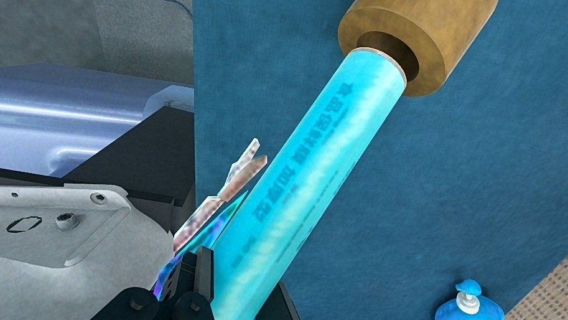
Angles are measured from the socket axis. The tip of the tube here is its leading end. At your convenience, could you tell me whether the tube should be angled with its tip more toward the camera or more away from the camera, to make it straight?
Toward
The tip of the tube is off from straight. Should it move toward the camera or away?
toward
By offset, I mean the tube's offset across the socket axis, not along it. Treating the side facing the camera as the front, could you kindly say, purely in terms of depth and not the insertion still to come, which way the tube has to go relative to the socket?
Toward the back
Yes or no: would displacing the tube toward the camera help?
No
